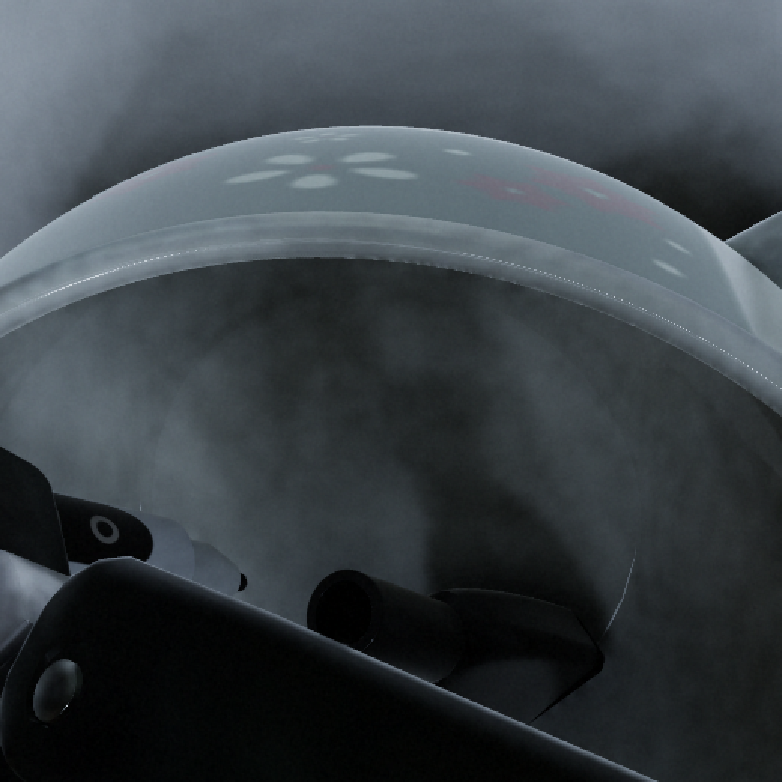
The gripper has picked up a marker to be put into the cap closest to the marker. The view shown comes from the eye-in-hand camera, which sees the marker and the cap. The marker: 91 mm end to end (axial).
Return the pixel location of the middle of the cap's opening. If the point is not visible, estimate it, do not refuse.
[343, 613]
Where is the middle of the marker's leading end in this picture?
[247, 584]
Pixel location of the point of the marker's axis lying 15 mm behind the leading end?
[161, 566]
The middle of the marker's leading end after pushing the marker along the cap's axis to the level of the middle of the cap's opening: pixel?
[325, 609]
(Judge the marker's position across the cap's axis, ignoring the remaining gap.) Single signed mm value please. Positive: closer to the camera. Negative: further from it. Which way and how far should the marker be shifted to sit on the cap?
2
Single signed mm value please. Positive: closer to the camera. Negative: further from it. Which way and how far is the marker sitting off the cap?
-2
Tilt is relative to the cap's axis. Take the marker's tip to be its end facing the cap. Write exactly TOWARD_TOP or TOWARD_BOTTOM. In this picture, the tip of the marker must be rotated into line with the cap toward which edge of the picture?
TOWARD_BOTTOM
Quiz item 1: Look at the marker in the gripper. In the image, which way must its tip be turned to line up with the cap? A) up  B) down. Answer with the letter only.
B
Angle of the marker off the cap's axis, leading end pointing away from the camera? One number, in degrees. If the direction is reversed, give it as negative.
1
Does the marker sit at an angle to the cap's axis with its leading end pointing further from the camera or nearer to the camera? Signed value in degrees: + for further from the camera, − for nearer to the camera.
1
